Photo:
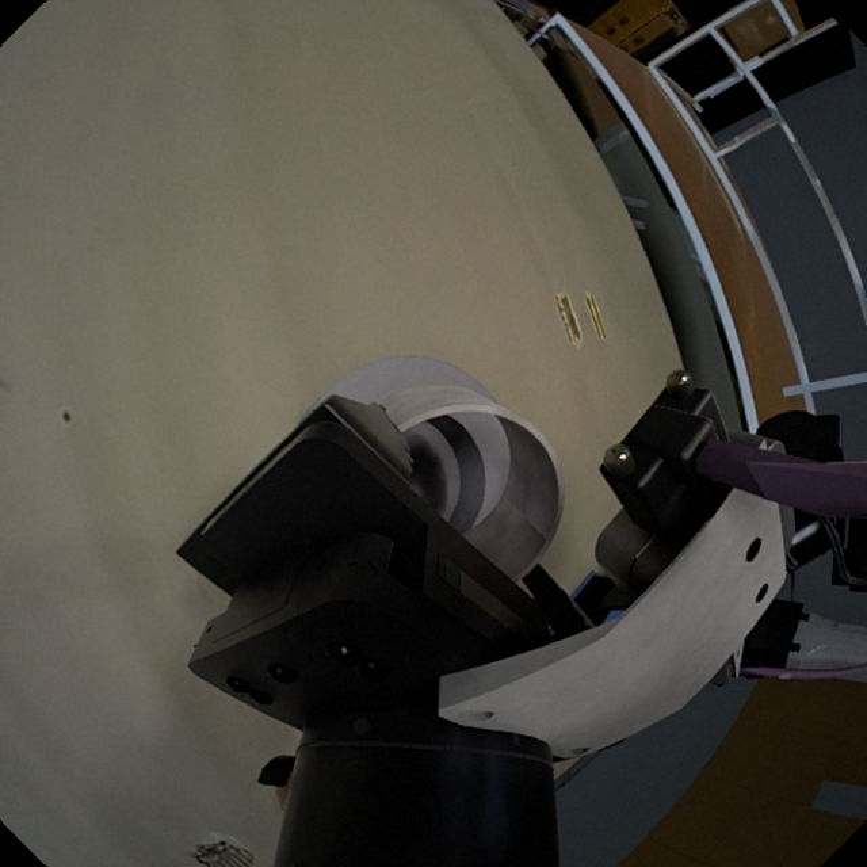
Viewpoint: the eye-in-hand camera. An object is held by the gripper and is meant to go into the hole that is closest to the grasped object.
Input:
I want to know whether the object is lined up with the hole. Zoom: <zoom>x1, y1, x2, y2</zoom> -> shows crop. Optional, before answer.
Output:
<zoom>250, 330, 580, 660</zoom>
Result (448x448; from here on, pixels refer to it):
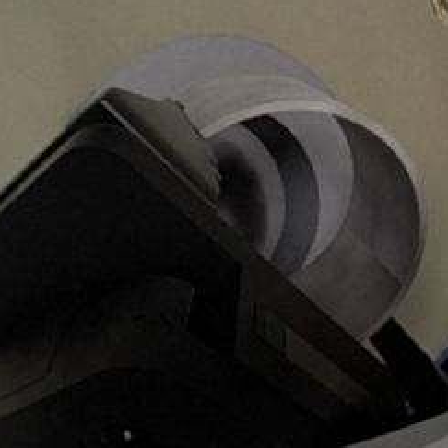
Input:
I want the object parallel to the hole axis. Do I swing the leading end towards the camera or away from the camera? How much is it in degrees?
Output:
Towards, 15°
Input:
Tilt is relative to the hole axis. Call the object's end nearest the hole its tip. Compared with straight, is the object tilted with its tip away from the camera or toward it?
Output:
It's tilted with its tip away from the camera.
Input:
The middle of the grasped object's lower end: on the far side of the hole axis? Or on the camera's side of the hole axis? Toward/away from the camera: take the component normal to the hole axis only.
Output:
Camera's side
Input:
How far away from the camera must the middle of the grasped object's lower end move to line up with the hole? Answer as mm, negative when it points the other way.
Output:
12
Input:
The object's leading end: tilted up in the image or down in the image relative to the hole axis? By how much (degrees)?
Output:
Up, 22°
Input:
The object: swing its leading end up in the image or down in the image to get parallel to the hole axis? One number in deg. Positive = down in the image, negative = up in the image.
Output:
22
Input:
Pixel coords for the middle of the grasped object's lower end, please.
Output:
[247, 191]
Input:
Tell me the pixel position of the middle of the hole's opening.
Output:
[236, 205]
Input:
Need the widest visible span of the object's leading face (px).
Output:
238 px
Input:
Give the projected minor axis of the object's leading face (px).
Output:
218 px
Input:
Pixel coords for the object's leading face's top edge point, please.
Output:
[254, 70]
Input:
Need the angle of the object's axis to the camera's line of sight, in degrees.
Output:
24°
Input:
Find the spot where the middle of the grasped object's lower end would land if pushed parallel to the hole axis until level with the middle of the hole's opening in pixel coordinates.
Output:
[207, 193]
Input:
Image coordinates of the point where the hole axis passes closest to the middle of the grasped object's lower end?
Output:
[279, 205]
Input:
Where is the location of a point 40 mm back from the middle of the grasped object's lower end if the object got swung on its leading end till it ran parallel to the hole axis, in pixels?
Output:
[316, 187]
